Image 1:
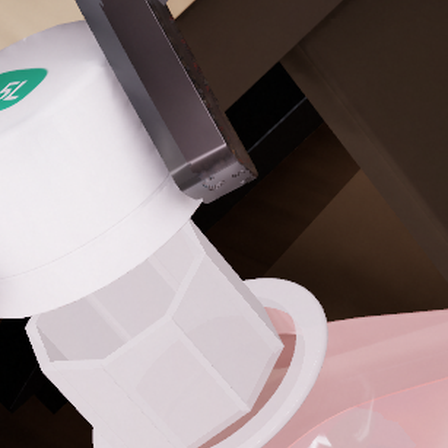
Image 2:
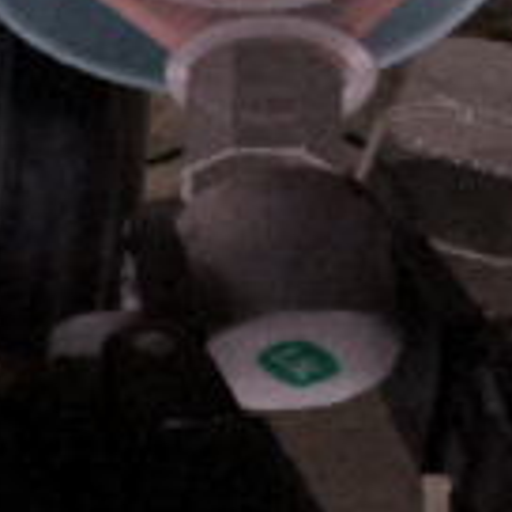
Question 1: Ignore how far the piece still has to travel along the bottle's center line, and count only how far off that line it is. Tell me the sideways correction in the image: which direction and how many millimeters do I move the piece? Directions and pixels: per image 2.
Left, 2.4 mm

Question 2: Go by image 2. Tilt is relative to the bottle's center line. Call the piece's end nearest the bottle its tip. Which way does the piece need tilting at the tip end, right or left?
Right

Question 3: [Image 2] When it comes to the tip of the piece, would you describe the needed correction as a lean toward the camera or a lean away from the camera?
Toward

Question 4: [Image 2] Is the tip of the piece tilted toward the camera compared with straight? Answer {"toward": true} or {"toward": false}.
{"toward": false}
